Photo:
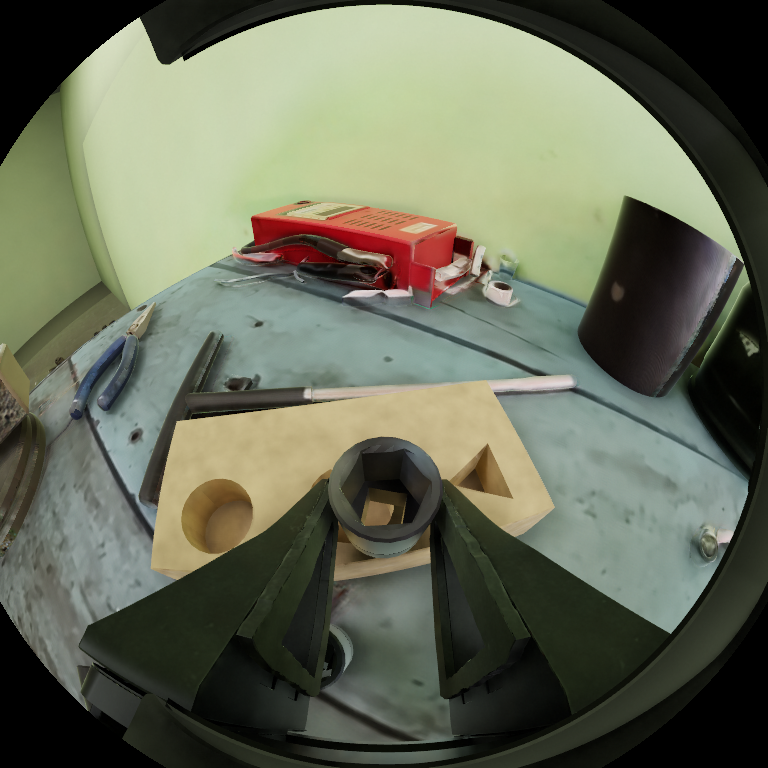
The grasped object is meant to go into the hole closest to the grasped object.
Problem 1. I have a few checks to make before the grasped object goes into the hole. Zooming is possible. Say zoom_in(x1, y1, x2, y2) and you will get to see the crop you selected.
zoom_in(290, 380, 530, 620)
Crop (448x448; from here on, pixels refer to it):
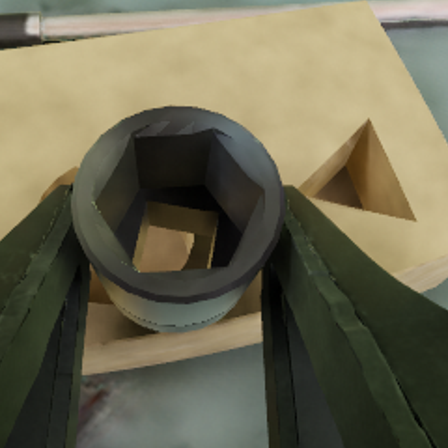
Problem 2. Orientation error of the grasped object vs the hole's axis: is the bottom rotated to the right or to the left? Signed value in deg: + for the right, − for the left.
1
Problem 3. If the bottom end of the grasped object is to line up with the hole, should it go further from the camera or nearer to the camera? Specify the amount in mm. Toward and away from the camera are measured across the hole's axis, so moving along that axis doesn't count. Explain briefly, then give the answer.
Bottom at [174, 261], hole at [112, 227]
Gap along the axis ≈ 4.3 mm
Pushed straight in, it lands at [174, 268]
Its miss has a component of 45.8 px nearer to the camera
Scale that way ≈ 4.51 px/mm
Offset = 45.8 / 4.51 = 10.2 mm
So: further, 10.2 mm
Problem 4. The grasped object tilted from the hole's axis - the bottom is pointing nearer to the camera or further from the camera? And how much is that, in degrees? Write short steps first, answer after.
If it were straight, the grasped object would be seen about 19° from end-on
It's seen about 13° from end-on
Its rear end leans 19 - 13 = 6° nearer to the camera, so its bottom points further from the camera
So: further, 6 degrees
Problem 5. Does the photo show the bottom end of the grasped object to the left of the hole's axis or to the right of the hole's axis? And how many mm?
right, 11.8 mm
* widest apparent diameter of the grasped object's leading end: 149 px
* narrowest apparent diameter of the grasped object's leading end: 139 px
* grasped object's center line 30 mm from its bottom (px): [177, 215]
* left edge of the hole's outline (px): [31, 230]
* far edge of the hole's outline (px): [109, 157]
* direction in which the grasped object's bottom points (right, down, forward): [-0.01, 0.63, 0.78]
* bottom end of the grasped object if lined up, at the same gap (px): [110, 219]
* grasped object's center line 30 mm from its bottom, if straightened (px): [178, 194]
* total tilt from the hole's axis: 6 degrees
